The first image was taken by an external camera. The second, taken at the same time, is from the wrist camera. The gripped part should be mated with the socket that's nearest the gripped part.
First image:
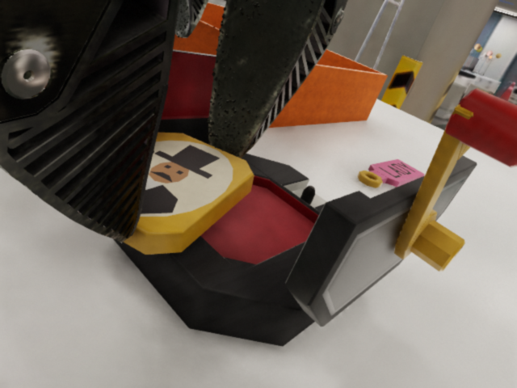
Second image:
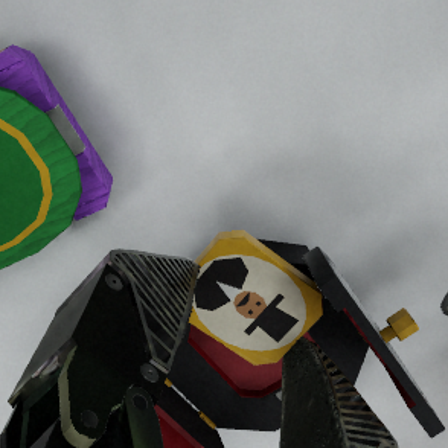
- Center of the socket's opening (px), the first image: [251, 209]
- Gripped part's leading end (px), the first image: [167, 192]
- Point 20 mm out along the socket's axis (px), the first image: [270, 157]
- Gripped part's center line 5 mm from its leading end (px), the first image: [168, 178]
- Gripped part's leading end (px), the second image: [248, 294]
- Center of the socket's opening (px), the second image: [256, 347]
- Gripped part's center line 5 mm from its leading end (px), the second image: [249, 301]
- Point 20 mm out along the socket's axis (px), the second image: [262, 384]
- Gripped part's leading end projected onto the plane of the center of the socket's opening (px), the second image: [247, 287]
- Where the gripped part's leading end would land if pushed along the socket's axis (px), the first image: [164, 204]

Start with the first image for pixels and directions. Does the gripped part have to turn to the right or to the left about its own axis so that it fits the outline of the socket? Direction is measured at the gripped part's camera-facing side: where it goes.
Left

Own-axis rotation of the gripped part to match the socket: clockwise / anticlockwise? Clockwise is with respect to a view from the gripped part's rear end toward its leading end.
Clockwise

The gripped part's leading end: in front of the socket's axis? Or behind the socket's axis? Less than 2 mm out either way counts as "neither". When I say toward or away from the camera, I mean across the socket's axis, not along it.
In front

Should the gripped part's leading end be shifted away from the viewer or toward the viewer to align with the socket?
Away

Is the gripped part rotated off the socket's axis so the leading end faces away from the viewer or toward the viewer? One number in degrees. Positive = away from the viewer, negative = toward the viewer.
5

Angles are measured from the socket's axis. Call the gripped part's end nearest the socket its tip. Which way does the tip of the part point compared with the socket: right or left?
Right

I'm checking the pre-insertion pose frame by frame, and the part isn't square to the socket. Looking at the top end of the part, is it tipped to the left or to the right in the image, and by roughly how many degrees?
To the left, about 6°
